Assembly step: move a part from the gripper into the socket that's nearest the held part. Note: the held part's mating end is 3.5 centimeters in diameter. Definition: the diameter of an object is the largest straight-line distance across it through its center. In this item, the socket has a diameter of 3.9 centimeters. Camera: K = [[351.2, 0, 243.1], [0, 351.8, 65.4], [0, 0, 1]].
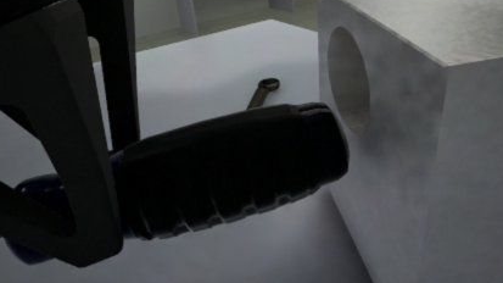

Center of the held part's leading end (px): (341, 135)
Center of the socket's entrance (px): (345, 79)
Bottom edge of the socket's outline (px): (357, 134)
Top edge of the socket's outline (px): (334, 28)
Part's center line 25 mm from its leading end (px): (272, 154)
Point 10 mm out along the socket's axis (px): (319, 84)
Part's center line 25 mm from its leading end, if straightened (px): (271, 147)
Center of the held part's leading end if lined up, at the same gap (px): (329, 82)
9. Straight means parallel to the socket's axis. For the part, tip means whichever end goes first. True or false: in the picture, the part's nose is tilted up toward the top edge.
True
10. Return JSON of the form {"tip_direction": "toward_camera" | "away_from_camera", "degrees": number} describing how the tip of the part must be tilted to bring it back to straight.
{"tip_direction": "away_from_camera", "degrees": 4}
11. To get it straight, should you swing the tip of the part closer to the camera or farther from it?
farther
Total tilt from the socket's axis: 7 deg
